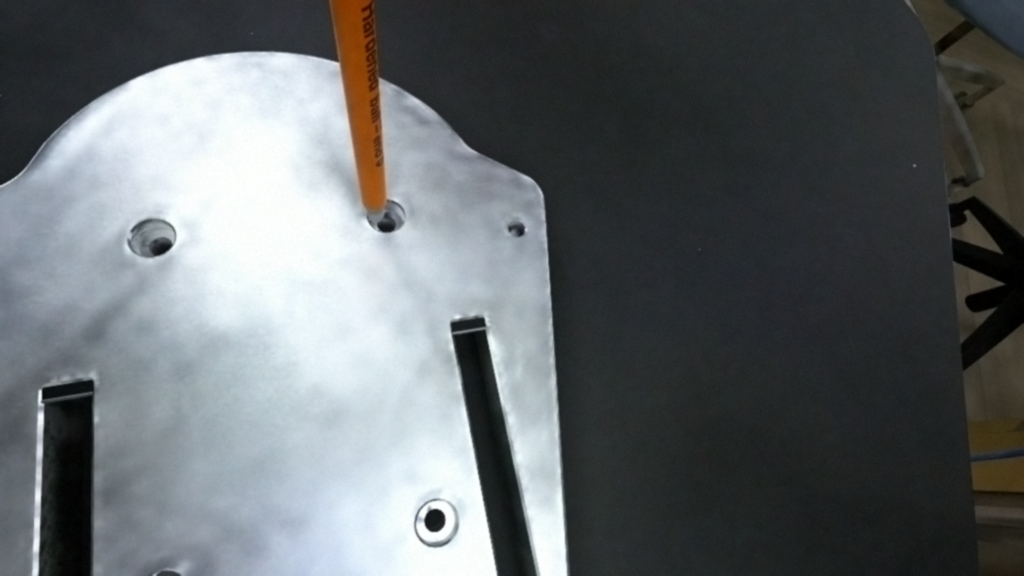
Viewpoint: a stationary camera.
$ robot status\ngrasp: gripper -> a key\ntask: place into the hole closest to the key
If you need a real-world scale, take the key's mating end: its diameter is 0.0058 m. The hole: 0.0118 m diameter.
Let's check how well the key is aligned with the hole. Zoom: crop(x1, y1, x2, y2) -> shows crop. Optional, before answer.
crop(340, 170, 440, 270)
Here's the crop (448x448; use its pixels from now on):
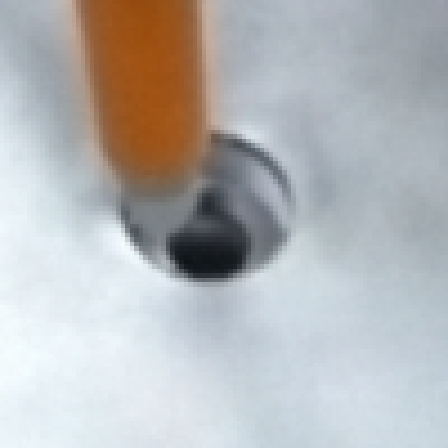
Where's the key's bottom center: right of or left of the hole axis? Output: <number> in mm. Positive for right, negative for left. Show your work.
Bottom at [161, 211], hole at [208, 206]
Gap along the axis ≈ 5.4 mm
Pushed straight in, it lands at [163, 244]
Its miss has a component of 45.9 px left
Scale that way ≈ 13.42 px/mm
Offset = 45.9 / 13.42 = 3.4 mm
Answer: -3.4
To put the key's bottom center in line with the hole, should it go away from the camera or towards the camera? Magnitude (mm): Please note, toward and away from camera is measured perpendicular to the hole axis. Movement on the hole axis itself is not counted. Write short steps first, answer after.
Bottom at [161, 211], hole at [208, 206]
Gap along the axis ≈ 5.4 mm
Pushed straight in, it lands at [163, 244]
Its miss has a component of 38.0 px towards the camera
Scale that way ≈ 11.75 px/mm
Offset = 38.0 / 11.75 = 3.2 mm
Answer: 3.2 mm away
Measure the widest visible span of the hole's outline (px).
159
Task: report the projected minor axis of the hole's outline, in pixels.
137
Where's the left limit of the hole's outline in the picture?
[127, 205]
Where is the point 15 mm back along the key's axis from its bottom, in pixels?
[150, 107]
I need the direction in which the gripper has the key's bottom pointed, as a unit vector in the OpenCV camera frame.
[-0.19, 0.35, 0.92]
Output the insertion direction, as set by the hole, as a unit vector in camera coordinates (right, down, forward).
[-0.23, 0.33, 0.92]
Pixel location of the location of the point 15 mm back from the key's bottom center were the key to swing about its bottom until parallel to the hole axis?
[157, 111]
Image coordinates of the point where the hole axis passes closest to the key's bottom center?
[208, 173]
